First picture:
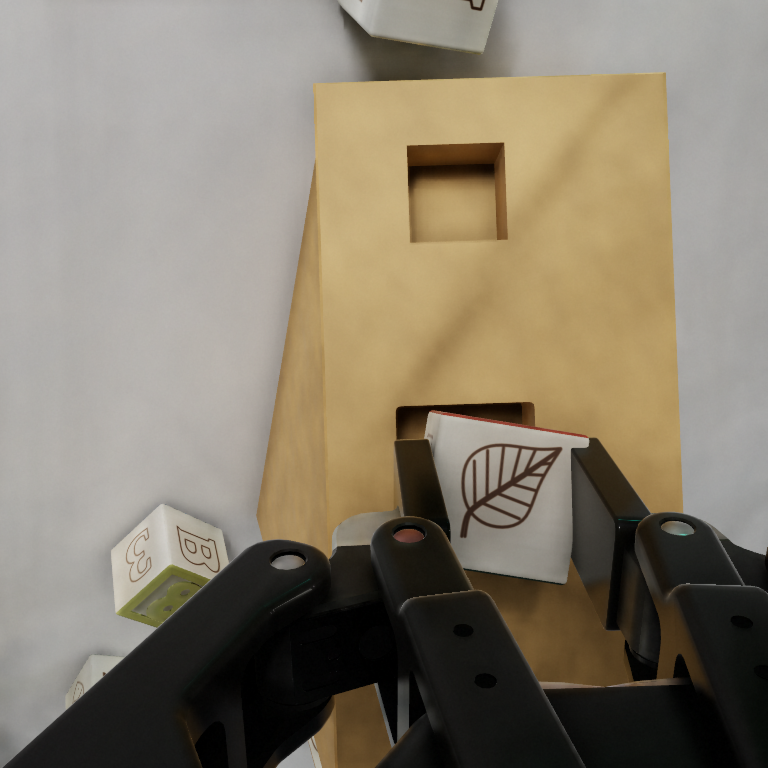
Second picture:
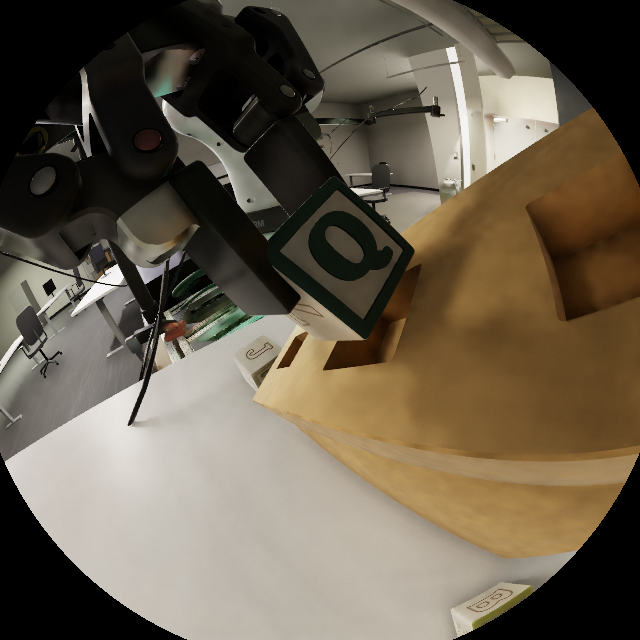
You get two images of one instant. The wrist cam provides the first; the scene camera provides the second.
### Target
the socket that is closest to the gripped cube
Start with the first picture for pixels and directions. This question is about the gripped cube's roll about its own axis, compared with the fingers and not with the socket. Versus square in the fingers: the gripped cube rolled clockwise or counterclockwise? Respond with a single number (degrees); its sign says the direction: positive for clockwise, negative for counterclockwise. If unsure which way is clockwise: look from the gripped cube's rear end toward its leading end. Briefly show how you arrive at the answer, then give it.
Across its leading end, its midline runs from (471, 547) to (492, 419)
Square in the fingers, that would run from (483, 548) to (480, 418)
So it's rolled about 10° clockwise
=> 10
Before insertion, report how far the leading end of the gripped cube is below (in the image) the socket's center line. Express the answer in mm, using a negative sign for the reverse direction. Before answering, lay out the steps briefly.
Leading end at (481, 483), socket at (467, 473)
Gap along the axis ≈ 5.4 mm
Pushed straight in, it lands at (479, 481)
Its miss has a component of 7.8 px toward the bottom of the picture
Scale that way ≈ 4.19 px/mm
Offset = 7.8 / 4.19 = 1.9 mm
=> 1.9
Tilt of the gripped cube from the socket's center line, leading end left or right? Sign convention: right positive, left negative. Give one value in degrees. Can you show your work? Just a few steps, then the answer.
Leading end at (481, 483)
30 mm back along its center line: (504, 499)
If it were straight, that would be at (500, 499)
The difference has a component of 3.8 px right
At about 5.08 px/mm, that's 3.8 / 5.08 = 0.7 mm
Its rear end leans asin(0.7 / 30) = 1° that way, so its leading end points left
=> -1
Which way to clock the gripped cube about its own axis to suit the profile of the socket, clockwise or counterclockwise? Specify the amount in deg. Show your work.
Across its leading end, its midline runs from (471, 547) to (492, 419)
Matched to the socket, that would run from (484, 548) to (479, 418)
So it's rolled about 11° clockwise
=> Counterclockwise, 11 deg
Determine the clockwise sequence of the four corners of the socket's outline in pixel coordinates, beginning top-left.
(394, 406), (534, 401), (539, 541), (399, 545)
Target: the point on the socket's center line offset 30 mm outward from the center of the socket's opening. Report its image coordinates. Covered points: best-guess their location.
(482, 486)
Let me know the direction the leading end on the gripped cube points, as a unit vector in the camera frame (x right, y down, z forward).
[-0.03, 0.01, 1.00]
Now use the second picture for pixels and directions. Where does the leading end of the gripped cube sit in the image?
(364, 300)
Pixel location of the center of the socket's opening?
(370, 319)
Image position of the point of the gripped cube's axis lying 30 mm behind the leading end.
(284, 233)
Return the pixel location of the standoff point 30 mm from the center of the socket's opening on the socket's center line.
(290, 256)
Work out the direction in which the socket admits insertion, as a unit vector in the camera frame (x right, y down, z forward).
[0.78, 0.58, 0.24]
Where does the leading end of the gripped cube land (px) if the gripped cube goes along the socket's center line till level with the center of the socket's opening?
(377, 311)
